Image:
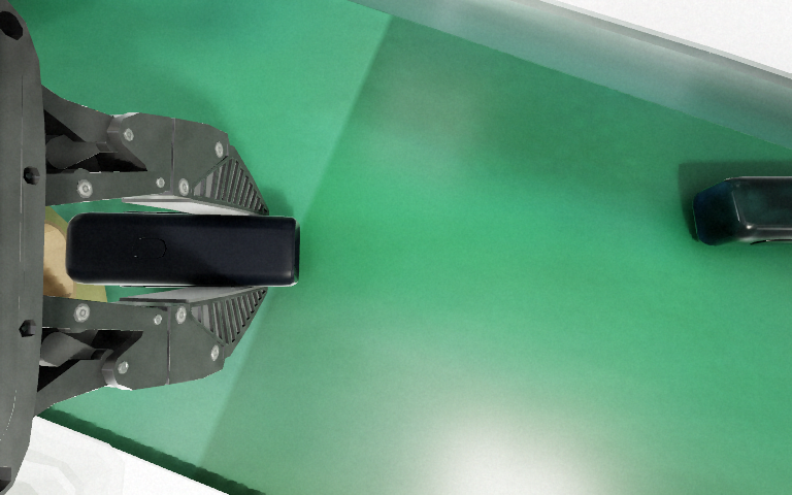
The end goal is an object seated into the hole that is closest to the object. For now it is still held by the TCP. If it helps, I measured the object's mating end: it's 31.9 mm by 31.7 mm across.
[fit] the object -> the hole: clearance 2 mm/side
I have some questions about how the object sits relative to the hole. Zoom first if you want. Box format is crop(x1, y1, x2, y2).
crop(0, 30, 460, 490)
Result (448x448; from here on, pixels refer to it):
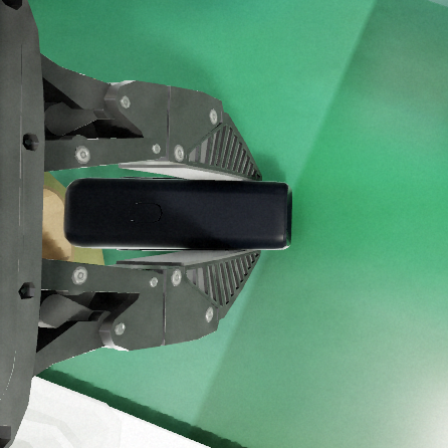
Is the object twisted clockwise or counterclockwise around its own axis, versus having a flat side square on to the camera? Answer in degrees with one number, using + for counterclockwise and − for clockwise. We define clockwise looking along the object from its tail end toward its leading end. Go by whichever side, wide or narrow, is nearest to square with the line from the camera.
-2
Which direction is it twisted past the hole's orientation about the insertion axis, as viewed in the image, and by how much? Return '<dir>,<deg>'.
counterclockwise,9
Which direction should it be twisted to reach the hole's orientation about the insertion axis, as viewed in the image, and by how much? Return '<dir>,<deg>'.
clockwise,9
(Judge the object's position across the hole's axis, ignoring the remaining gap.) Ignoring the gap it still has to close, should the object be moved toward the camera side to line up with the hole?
Yes
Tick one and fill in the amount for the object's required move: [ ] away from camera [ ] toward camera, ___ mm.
Toward camera, 10 mm
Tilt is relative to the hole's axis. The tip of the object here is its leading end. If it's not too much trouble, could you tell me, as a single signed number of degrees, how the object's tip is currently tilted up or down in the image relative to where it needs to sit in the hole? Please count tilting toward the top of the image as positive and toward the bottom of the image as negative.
+17°
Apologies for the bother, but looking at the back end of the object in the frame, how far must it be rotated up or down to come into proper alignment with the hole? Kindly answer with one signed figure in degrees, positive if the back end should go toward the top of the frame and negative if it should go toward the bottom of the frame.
+17°
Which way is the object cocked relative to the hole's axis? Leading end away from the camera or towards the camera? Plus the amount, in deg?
away, 5°
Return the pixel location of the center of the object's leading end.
(83, 213)
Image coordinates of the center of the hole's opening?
(37, 221)
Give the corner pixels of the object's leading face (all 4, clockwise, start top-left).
(62, 179), (104, 186), (101, 242), (58, 244)
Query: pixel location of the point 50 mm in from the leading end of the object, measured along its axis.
(193, 215)
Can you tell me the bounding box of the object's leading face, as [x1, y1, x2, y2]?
[58, 179, 104, 244]
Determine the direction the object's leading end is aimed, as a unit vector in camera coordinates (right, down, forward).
[-1.00, -0.02, -0.06]
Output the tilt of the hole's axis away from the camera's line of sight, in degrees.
55°
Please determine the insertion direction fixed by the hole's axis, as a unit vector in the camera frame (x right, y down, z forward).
[-0.95, 0.29, -0.08]
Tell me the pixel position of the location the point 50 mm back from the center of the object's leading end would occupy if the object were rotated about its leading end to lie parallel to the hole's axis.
(189, 182)
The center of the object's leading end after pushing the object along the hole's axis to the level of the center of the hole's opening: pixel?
(53, 221)
